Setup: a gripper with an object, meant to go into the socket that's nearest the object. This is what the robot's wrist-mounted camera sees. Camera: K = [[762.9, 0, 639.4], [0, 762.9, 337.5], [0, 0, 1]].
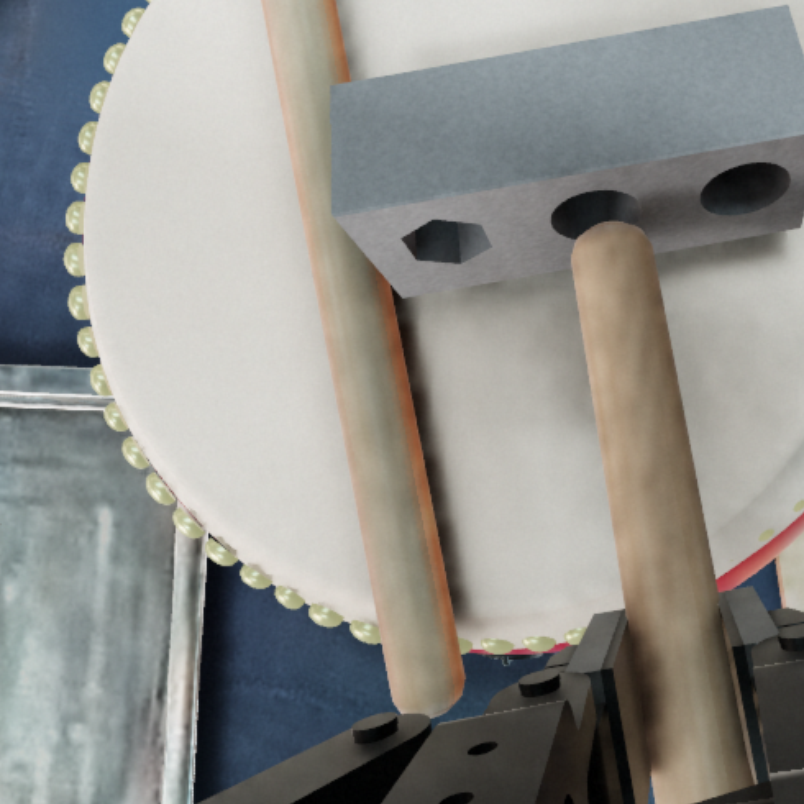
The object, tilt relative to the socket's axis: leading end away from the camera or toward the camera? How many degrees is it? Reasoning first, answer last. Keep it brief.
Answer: If it were straight, the object would be seen about 59° from end-on
It's seen about 65° from end-on
Its tail end leans 65 - 59 = 6° away from the camera, so its leading end points toward the camera
Answer: Toward, 6°
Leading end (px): [607, 230]
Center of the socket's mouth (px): [596, 216]
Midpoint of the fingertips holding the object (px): [685, 672]
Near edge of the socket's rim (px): [591, 191]
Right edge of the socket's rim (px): [641, 209]
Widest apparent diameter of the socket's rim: 92 px
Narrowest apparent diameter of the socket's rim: 49 px
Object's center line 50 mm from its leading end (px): [653, 493]
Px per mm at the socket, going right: 5.2
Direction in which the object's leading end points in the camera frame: [-0.17, -0.94, 0.29]
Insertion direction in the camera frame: [-0.16, -0.91, 0.38]
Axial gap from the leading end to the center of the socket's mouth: 3.1 mm
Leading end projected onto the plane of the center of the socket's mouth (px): [605, 216]
